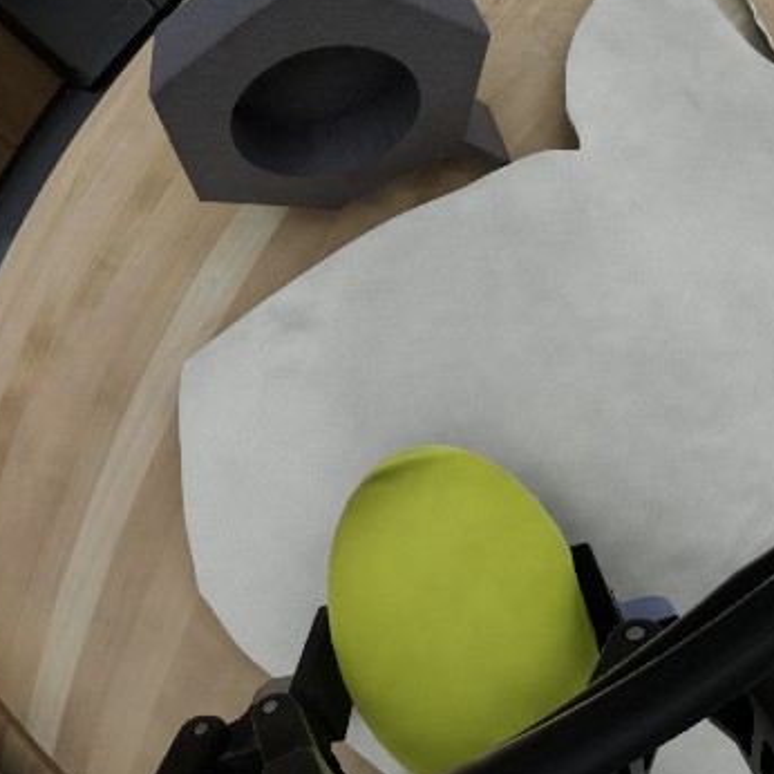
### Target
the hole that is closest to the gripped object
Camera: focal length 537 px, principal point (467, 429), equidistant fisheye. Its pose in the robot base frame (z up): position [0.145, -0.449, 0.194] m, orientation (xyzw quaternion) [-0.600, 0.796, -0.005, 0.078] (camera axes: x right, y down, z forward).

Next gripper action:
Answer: Shift the gripped object 1.1 mm left and 14.1 mm closer to the camera. Then push it straight in.
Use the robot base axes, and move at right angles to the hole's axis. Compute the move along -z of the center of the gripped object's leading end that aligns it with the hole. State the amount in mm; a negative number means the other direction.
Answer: -14.0
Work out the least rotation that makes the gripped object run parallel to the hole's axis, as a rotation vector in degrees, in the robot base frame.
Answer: [0, 1, -1]
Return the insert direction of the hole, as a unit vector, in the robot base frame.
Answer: [1.00, 0.00, 0.00]
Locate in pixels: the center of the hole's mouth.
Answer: (326, 118)
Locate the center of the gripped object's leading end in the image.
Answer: (408, 448)
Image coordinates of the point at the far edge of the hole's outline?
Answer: (338, 173)
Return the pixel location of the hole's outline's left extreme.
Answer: (233, 144)
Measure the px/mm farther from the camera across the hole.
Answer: 2.0
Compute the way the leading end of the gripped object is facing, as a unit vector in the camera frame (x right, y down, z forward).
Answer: [-0.28, -0.95, 0.12]
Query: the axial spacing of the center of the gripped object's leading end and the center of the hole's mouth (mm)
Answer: 108.5
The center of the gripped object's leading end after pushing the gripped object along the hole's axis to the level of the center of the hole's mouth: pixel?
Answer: (335, 143)
